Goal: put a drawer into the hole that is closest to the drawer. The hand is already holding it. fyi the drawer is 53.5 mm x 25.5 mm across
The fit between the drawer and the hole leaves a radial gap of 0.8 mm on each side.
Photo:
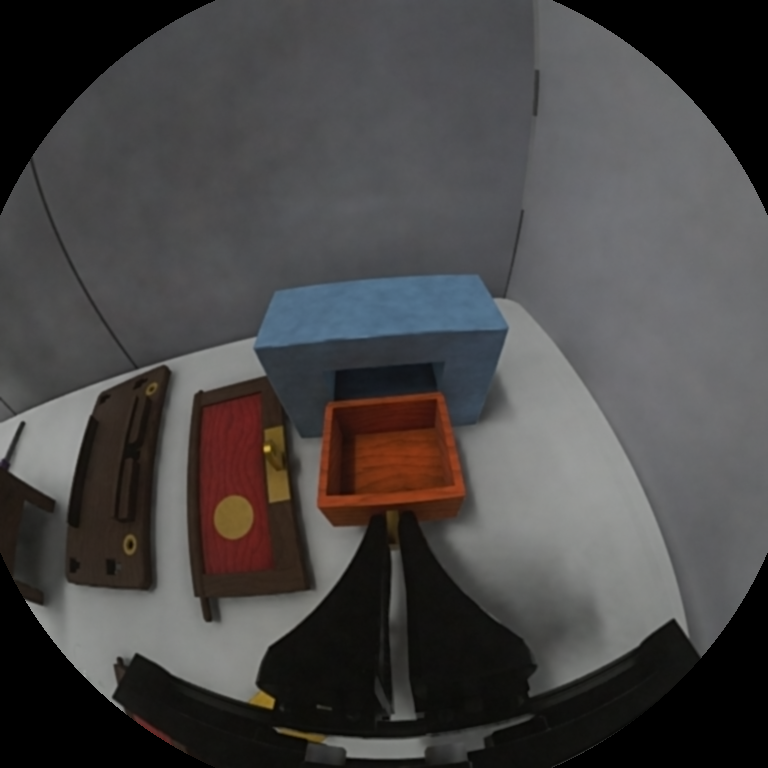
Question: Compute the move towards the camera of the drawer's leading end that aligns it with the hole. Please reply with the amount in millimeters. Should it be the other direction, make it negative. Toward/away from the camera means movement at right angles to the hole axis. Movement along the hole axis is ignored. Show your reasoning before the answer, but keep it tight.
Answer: Leading end at (386, 413), hole at (385, 385)
Gap along the axis ≈ 8.6 mm
Pushed straight in, it lands at (385, 399)
Its miss has a component of 13.8 px away from the camera
Scale that way ≈ 1.26 px/mm
Offset = 13.8 / 1.26 = 11.0 mm
So: 11.0
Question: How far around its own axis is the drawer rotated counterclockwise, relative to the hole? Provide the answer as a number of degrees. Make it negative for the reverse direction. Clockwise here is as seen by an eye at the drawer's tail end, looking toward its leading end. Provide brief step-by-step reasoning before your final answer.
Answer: Across its leading end, its midline runs from (333, 417) to (440, 408)
Matched to the hole, that would run from (332, 417) to (439, 409)
So it's rolled about 1° counterclockwise
So: 1
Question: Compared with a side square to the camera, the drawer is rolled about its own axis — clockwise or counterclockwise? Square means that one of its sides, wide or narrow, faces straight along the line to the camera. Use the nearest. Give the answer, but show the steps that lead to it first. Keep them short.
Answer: Across its leading end, its midline runs from (333, 417) to (440, 408)
Square to the camera, that would run from (332, 416) to (439, 409)
So it's rolled about 2° counterclockwise
So: counterclockwise
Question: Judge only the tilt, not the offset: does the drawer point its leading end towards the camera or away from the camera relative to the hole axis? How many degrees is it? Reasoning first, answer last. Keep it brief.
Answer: If it were straight, the drawer would be seen about 56° from end-on
It's seen about 51° from end-on
Its tail end leans 56 - 51 = 5° towards the camera, so its leading end points away from the camera
So: away, 5°
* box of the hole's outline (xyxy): [321, 361, 445, 406]
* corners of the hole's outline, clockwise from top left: (321, 371), (445, 361), (439, 397), (333, 406)
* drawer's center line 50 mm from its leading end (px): (392, 512)
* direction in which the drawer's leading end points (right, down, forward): [-0.05, -0.71, 0.70]
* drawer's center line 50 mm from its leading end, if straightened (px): (394, 515)
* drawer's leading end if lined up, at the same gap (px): (386, 400)
